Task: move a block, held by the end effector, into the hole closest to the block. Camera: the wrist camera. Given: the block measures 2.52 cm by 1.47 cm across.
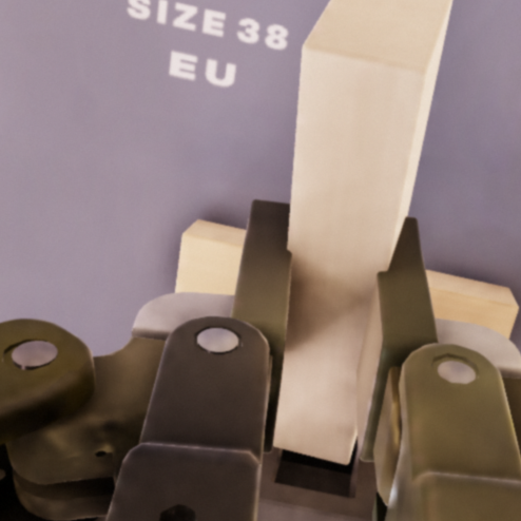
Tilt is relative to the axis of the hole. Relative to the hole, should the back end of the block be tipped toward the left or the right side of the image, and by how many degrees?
Toward the right side, 2 degrees
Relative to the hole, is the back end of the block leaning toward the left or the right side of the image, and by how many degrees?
Toward the left side, 2 degrees
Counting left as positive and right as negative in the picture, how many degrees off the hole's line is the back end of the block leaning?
2°
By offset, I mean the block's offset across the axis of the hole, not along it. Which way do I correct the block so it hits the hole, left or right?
right
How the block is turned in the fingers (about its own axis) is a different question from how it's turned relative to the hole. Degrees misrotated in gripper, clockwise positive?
+12°
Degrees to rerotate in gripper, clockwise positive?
-12°
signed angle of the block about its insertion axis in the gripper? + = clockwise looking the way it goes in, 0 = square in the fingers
+12°
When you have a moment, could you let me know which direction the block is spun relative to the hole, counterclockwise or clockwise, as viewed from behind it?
Clockwise
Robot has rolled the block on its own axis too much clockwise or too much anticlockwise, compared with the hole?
clockwise
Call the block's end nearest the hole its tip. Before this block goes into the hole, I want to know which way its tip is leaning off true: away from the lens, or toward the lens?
Away from the lens
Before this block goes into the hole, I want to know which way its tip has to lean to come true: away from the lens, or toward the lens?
Toward the lens
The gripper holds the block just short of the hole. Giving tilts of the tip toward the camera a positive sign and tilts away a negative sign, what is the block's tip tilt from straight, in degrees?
-23°
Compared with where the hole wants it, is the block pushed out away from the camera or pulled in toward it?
Pushed out
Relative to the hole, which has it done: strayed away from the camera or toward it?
away
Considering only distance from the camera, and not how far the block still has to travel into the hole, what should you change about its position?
Move it closer to the camera
